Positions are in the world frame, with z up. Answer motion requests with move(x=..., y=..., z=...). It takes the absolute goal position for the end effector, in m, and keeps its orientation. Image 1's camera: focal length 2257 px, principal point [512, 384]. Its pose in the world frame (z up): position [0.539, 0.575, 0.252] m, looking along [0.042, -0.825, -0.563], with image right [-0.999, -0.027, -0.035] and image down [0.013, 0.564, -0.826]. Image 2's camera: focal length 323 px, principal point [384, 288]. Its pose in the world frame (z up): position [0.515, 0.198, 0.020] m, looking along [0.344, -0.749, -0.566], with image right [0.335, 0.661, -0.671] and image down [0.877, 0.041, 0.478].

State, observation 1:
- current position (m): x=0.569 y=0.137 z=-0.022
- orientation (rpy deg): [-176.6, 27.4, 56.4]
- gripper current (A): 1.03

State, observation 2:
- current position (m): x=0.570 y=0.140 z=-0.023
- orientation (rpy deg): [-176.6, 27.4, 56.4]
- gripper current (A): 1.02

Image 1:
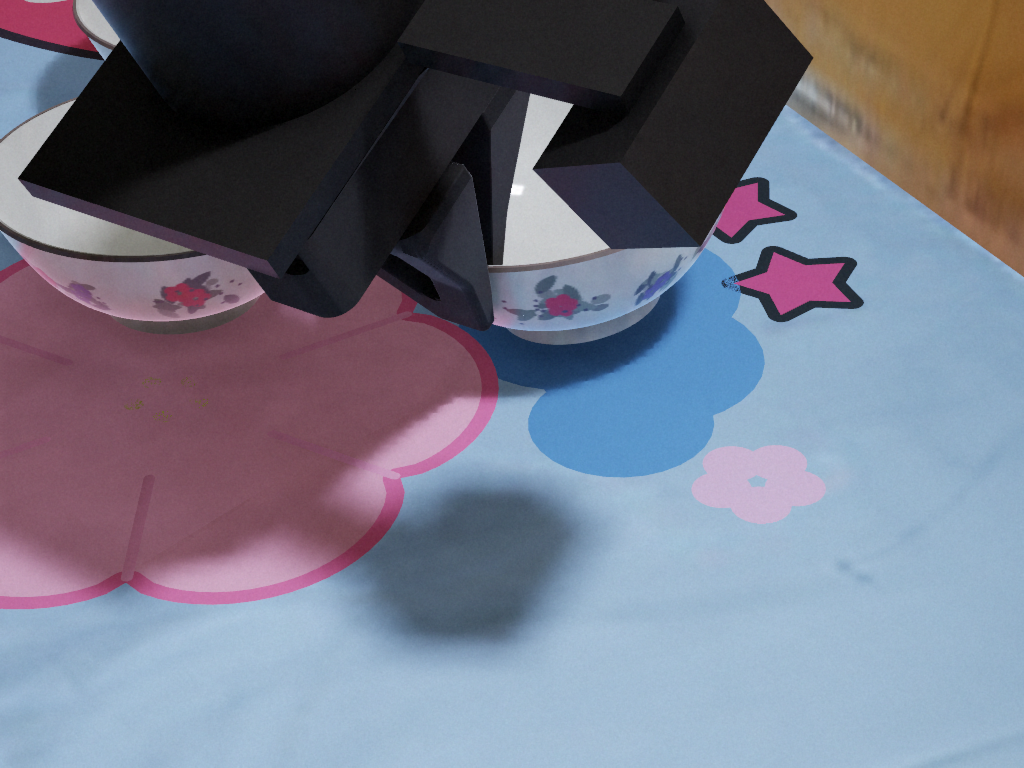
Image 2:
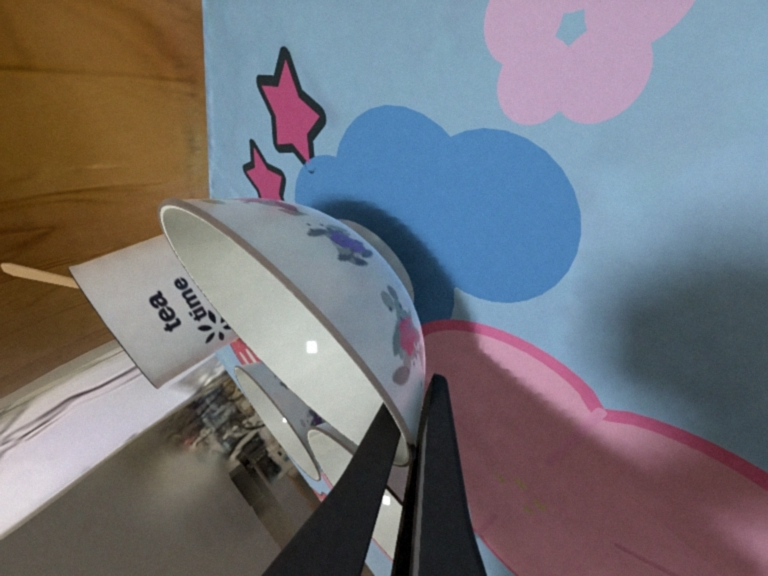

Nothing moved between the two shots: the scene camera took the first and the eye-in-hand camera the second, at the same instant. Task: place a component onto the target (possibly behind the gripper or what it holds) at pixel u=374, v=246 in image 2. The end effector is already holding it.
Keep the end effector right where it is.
move(x=0.570, y=0.140, z=-0.023)

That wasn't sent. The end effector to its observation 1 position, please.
move(x=0.569, y=0.137, z=-0.022)

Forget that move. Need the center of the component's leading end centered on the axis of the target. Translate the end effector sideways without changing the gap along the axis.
move(x=0.564, y=0.142, z=-0.023)
